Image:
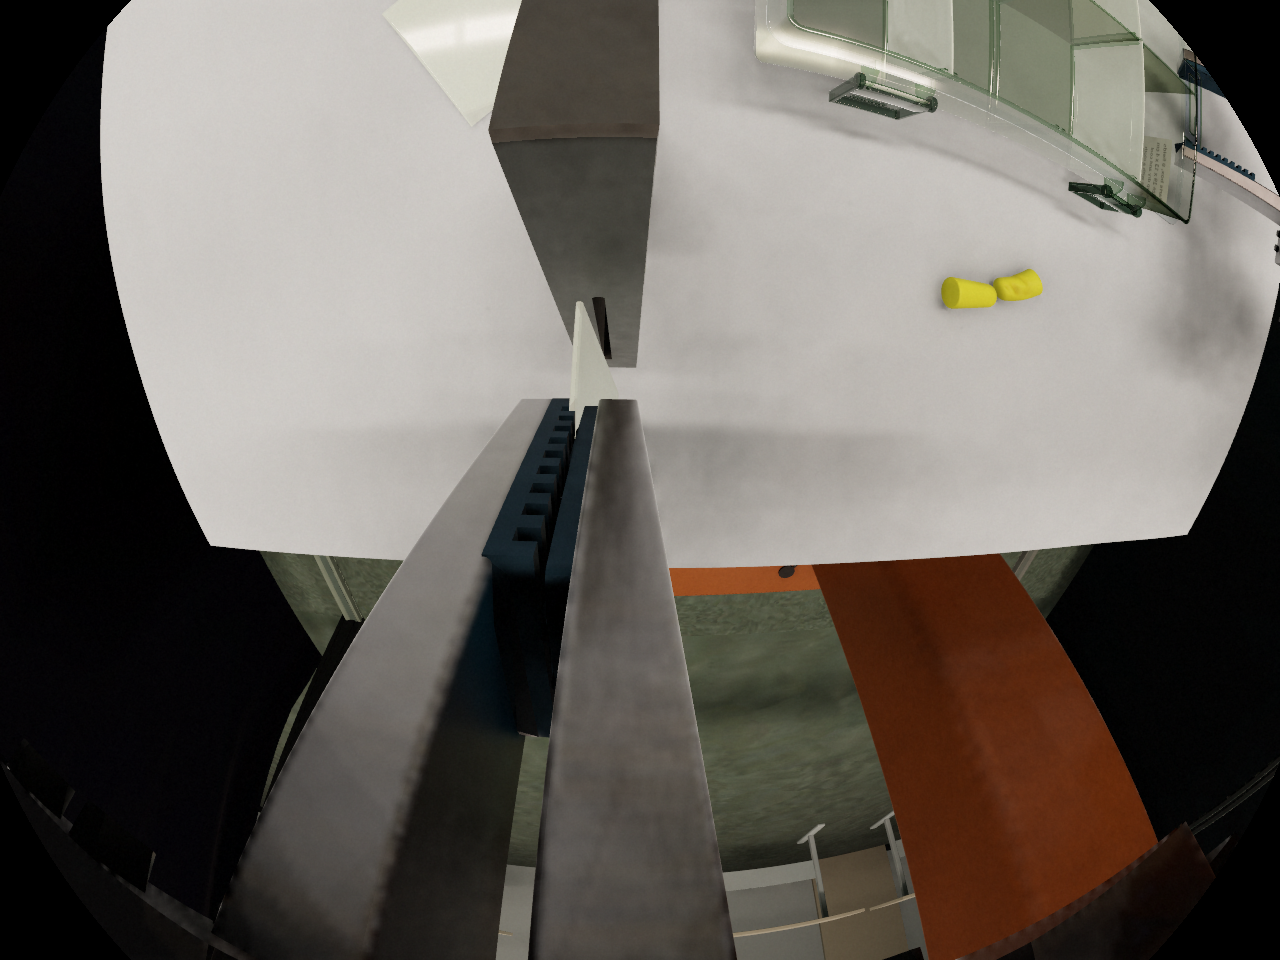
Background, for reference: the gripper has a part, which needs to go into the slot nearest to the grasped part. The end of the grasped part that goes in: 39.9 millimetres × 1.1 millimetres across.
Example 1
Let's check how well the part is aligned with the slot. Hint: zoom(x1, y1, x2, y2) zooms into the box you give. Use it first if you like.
zoom(490, 250, 710, 470)
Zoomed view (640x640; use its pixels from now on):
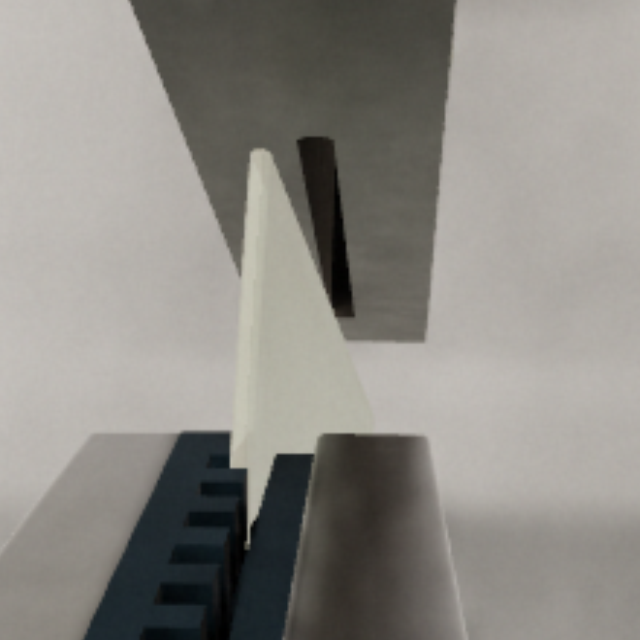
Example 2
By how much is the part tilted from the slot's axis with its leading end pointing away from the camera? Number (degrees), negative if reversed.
+9
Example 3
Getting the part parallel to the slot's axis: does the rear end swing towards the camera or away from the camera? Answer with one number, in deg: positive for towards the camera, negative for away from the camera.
-9
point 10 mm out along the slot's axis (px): [327, 386]
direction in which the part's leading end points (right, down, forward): [0.01, -0.99, 0.15]
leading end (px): [323, 299]
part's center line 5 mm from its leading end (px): [320, 371]
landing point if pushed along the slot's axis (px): [326, 225]
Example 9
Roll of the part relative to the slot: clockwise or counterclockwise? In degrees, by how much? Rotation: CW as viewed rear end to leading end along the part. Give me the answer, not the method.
7 degrees counterclockwise
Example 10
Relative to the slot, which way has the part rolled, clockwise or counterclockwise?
counterclockwise
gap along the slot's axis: 5.1 mm
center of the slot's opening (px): [331, 245]
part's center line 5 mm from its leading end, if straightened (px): [321, 374]
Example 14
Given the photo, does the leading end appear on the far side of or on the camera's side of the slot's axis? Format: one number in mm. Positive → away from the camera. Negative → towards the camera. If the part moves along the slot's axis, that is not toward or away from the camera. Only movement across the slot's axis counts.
-4.5
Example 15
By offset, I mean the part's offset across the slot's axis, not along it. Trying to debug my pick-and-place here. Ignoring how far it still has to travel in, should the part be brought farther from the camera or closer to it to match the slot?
Farther
